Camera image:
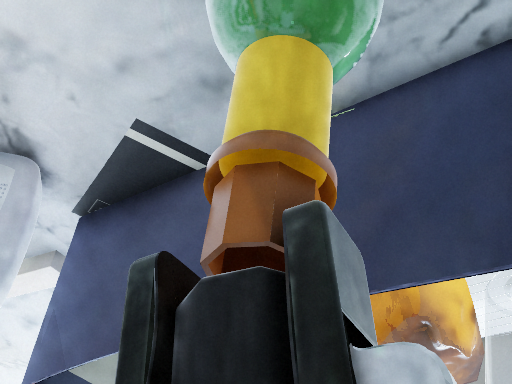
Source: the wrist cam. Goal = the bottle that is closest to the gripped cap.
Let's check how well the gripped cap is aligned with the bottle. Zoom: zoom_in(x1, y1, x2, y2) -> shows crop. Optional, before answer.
zoom_in(110, 144, 350, 384)
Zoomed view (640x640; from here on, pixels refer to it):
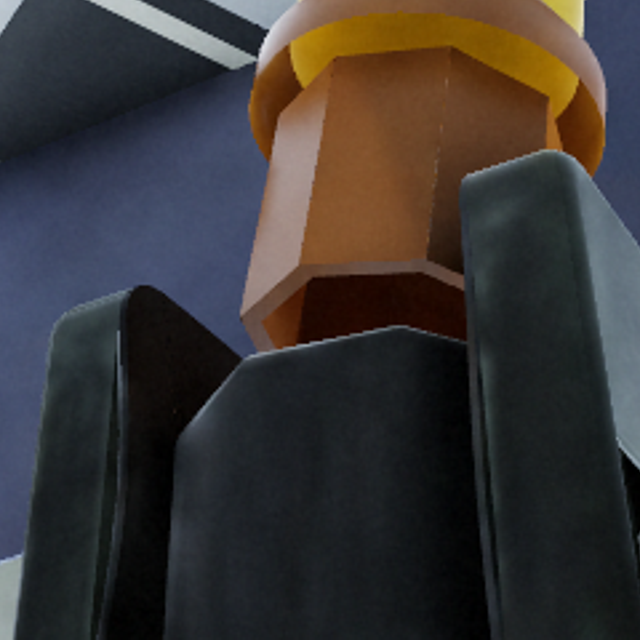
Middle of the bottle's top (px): x=398, y=346
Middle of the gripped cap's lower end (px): x=381, y=425
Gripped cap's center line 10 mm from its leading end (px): x=387, y=567
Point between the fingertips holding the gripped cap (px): x=359, y=295
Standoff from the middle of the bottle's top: 6.2 mm
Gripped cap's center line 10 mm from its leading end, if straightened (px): x=363, y=567
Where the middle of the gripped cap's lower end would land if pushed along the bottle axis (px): x=392, y=344
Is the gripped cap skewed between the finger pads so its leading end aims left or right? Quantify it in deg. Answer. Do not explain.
0°
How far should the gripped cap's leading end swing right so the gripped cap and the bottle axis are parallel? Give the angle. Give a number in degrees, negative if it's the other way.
8
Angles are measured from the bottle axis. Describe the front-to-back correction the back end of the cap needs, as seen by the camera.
Leaning away from the camera
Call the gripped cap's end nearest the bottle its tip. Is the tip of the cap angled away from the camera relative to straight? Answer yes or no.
yes
